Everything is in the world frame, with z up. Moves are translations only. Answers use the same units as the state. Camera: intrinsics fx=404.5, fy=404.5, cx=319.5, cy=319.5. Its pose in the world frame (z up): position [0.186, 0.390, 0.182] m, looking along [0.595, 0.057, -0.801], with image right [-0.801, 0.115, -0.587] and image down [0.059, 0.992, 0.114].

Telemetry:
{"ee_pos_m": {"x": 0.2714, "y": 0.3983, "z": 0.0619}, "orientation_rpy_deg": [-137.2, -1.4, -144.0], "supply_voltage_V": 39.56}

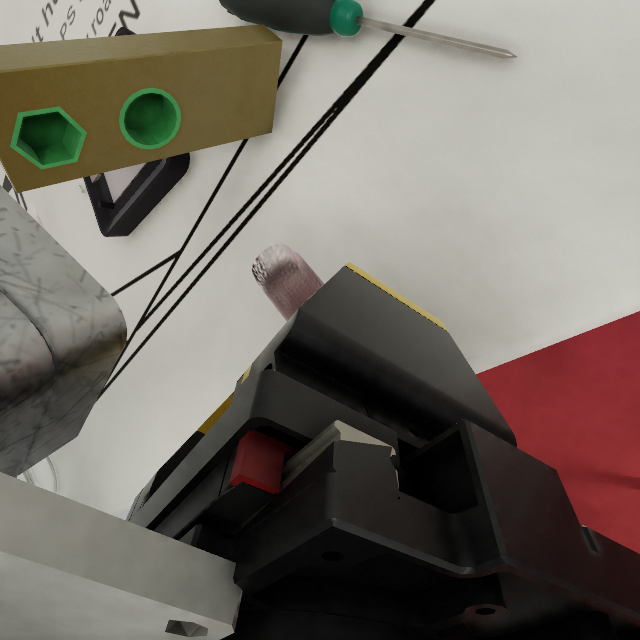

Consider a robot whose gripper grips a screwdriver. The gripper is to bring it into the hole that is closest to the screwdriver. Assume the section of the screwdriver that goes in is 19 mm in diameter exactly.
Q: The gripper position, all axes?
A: {"x": 0.2714, "y": 0.3983, "z": 0.0619}
